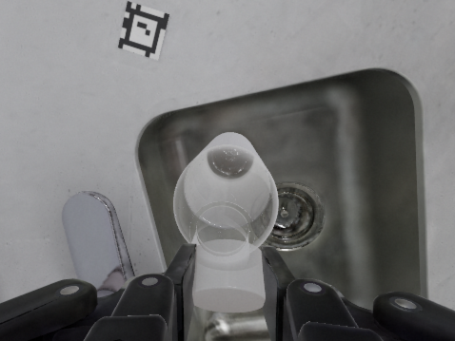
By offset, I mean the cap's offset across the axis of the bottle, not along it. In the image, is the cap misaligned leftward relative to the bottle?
No

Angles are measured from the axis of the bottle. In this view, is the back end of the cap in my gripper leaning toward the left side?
No

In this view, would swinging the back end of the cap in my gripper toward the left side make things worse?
No

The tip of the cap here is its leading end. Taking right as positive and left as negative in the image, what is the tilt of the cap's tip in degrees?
-3°

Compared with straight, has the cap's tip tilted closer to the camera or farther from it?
Closer to the camera.

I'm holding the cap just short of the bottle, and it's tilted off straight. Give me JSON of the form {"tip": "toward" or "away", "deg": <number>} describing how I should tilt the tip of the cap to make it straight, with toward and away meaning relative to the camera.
{"tip": "away", "deg": 34}

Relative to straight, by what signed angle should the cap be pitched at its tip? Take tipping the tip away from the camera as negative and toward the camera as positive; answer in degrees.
-34°
